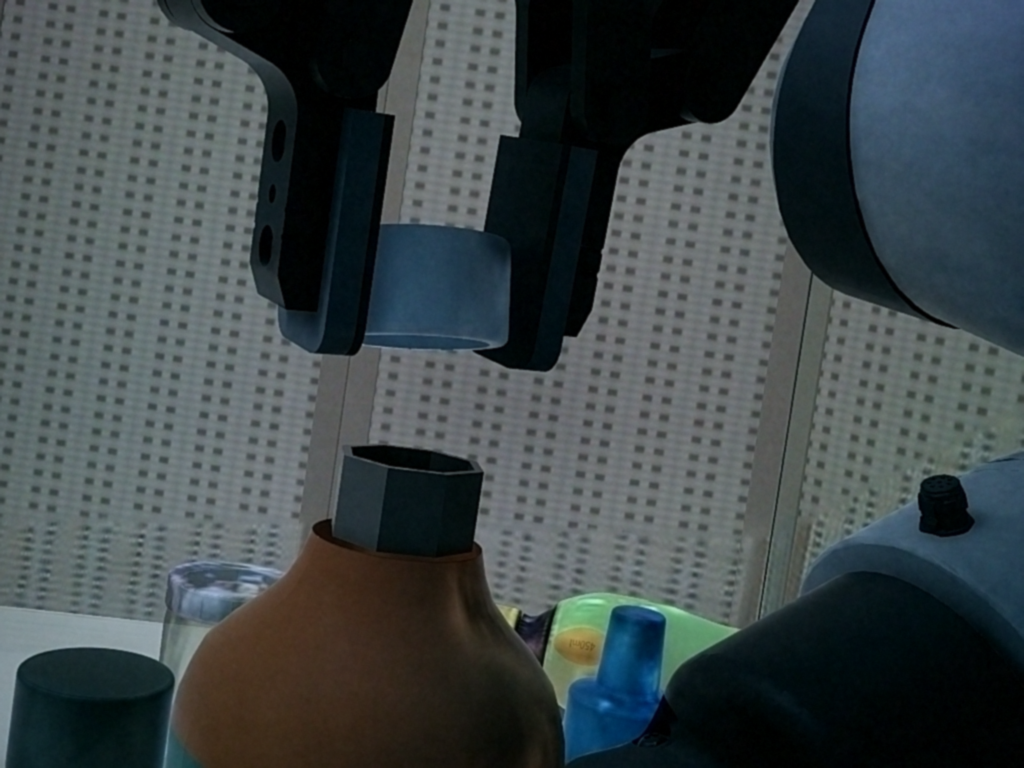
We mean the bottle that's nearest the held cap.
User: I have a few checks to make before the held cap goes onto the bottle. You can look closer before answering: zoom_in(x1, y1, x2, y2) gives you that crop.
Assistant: zoom_in(250, 220, 580, 550)
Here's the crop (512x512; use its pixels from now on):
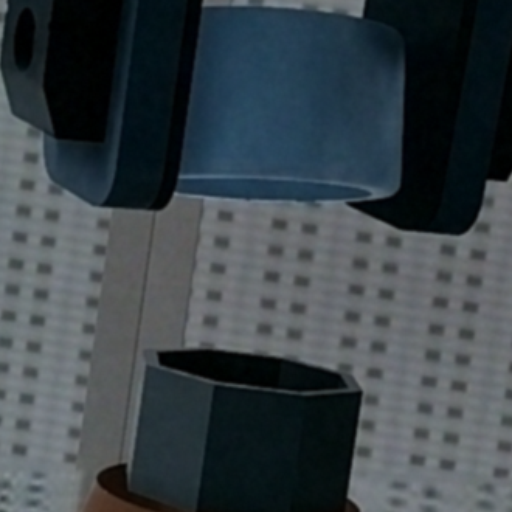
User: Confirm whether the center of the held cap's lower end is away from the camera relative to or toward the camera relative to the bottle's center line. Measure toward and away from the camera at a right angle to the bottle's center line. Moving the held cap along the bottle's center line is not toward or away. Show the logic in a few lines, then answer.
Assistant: Leading end at (260, 189), bottle at (251, 369)
Gap along the axis ≈ 18.6 mm
Pushed straight on, it lands at (235, 362)
Its miss has a component of 4.8 px away from the camera
Scale that way ≈ 1.61 px/mm
Offset = 4.8 / 1.61 = 3.0 mm
Final answer: away
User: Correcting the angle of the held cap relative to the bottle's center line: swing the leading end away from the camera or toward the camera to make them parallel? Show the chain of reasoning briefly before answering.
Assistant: If it were straight, the held cap would be seen about 85° from end-on
It's seen about 95° from end-on
Its top leans 95 - 85 = 10° away from the camera, so its leading end points toward the camera
Final answer: away
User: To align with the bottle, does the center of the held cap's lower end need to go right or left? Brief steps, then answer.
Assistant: Leading end at (260, 189), bottle at (251, 369)
Gap along the axis ≈ 18.6 mm
Pushed straight on, it lands at (235, 362)
Its miss has a component of 17.3 px left
Scale that way ≈ 9.49 px/mm
Offset = 17.3 / 9.49 = 1.8 mm
Final answer: right
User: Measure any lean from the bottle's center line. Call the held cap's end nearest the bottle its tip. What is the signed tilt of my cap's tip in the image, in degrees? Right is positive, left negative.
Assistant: 6°
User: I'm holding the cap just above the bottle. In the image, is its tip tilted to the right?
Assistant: Yes
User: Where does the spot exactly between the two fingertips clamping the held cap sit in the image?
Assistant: (267, 142)
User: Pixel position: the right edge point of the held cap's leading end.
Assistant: (400, 195)
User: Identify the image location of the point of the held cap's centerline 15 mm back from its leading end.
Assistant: (265, 48)
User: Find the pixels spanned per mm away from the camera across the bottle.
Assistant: 1.6
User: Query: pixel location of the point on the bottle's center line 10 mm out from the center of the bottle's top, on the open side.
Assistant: (265, 275)
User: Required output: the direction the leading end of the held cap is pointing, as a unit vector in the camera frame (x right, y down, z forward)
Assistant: [-0.03, 1.00, -0.07]
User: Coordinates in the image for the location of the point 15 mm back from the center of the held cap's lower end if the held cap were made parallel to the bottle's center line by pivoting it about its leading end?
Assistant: (280, 48)
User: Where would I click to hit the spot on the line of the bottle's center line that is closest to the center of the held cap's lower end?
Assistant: (277, 194)
